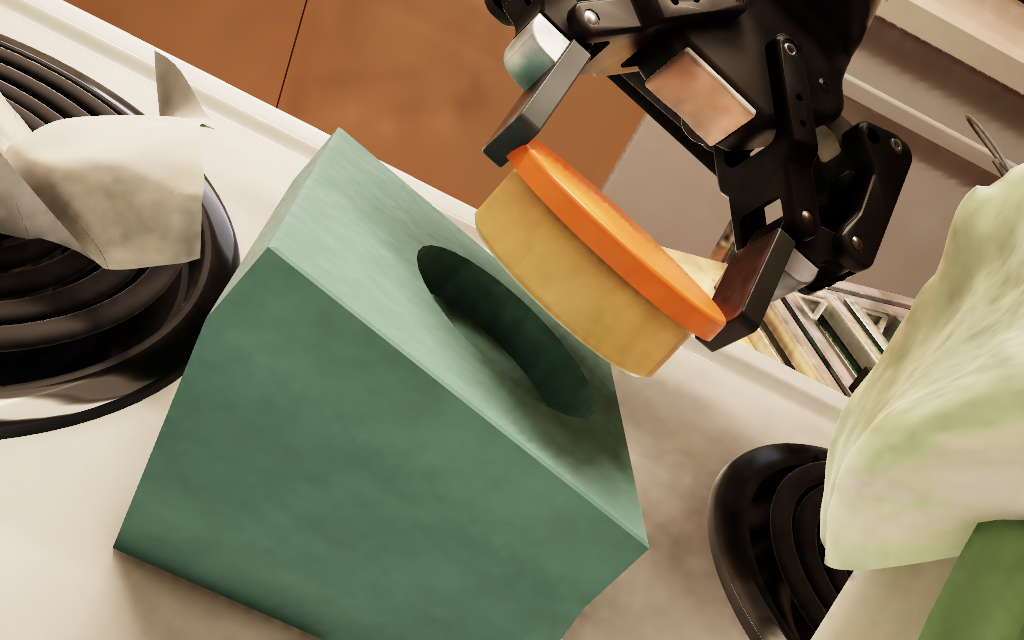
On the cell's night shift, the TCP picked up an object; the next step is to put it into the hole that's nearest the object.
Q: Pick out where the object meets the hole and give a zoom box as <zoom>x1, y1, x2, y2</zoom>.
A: <zoom>260, 130, 720, 590</zoom>
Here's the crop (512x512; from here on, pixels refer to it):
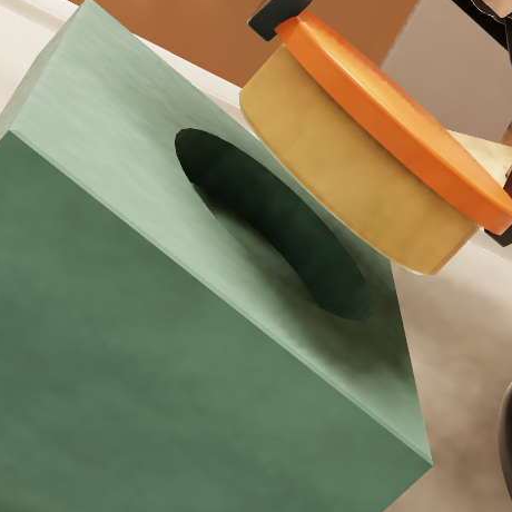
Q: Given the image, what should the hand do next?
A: Tilt the object's back end 4° toward the viewer, pivoting on its leading end. Shift the object 4.4 mm to the left and 9.0 mm away from the viewer. Then guide it straight in.
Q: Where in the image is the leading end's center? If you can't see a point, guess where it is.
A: [334, 186]
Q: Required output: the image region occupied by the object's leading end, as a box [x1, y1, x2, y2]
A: [234, 97, 430, 278]
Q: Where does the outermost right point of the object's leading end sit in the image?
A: [431, 276]
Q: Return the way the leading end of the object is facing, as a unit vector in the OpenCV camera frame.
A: [-0.66, 0.72, 0.20]
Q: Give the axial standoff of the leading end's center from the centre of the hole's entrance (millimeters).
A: 20.2
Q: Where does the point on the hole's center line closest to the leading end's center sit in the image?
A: [327, 168]
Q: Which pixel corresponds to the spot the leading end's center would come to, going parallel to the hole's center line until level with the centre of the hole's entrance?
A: [281, 240]
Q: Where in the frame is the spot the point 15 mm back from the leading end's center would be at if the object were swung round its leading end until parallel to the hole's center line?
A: [374, 145]
